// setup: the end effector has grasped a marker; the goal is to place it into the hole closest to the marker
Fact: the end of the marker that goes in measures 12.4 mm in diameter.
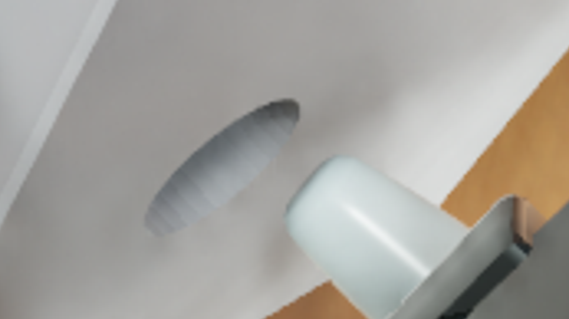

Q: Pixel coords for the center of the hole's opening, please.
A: (224, 168)
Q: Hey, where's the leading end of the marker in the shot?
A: (306, 182)
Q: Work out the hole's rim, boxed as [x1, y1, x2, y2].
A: [143, 99, 300, 236]
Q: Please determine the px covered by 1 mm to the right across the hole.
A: 13.5
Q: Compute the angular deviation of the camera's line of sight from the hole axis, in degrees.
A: 73 deg
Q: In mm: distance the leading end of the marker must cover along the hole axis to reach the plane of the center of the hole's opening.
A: 4 mm
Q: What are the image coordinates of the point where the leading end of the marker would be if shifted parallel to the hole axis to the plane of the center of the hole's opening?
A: (270, 144)
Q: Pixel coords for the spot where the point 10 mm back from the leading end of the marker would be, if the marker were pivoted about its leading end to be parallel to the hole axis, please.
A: (393, 276)
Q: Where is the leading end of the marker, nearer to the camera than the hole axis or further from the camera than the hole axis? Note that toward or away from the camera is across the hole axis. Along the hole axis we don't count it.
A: Further
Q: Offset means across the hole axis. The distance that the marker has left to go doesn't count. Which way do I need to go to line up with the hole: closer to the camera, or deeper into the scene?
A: Closer to the camera.
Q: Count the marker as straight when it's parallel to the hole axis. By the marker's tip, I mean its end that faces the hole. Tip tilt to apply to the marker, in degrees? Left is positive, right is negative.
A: -8°
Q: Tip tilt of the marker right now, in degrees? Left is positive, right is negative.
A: +8°
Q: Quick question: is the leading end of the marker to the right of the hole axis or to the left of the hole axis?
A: Right
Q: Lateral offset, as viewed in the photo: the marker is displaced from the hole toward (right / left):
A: Right
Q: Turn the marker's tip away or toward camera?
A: away
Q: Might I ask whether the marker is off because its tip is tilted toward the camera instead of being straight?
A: Yes
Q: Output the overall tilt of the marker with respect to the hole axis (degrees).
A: 20 deg
